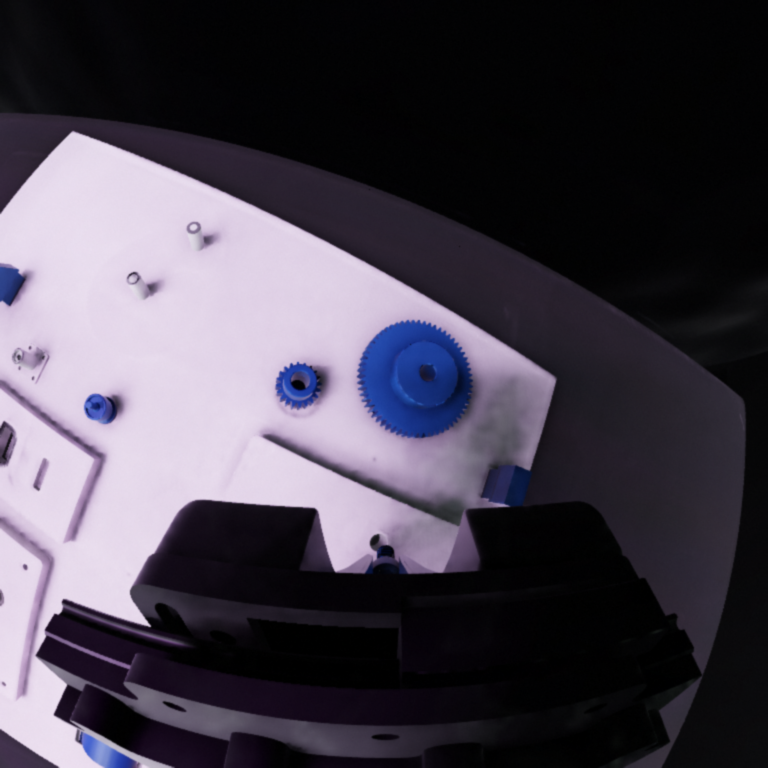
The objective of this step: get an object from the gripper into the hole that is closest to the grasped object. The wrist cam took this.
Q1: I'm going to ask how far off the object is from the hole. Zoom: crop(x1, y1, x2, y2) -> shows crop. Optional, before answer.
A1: crop(360, 500, 460, 600)
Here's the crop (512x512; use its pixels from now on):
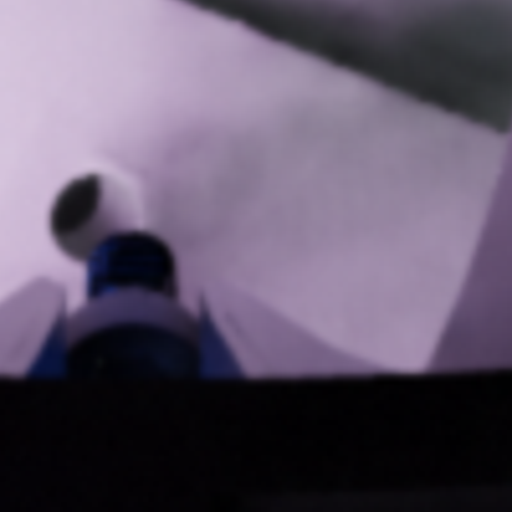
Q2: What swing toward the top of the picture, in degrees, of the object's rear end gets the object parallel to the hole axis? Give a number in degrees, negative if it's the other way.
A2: +8
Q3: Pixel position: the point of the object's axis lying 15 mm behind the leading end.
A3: [132, 332]
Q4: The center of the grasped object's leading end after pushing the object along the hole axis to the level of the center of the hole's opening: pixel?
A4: [104, 248]
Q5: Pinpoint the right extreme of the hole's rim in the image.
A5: [141, 216]
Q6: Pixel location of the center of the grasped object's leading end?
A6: [131, 269]
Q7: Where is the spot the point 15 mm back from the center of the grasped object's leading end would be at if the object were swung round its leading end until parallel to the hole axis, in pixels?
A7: [185, 308]
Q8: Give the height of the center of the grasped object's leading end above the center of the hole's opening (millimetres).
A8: 9
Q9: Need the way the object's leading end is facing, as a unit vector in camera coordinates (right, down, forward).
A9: [0.00, 0.06, 1.00]
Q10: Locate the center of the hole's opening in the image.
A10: [96, 219]
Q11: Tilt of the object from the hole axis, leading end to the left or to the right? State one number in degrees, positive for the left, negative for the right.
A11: -17
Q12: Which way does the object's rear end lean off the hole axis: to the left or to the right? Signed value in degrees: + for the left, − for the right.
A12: +17
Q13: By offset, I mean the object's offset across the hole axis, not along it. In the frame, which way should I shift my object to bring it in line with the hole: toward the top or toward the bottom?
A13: top
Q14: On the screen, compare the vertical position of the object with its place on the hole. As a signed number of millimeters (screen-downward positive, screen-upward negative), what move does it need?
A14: -3 mm
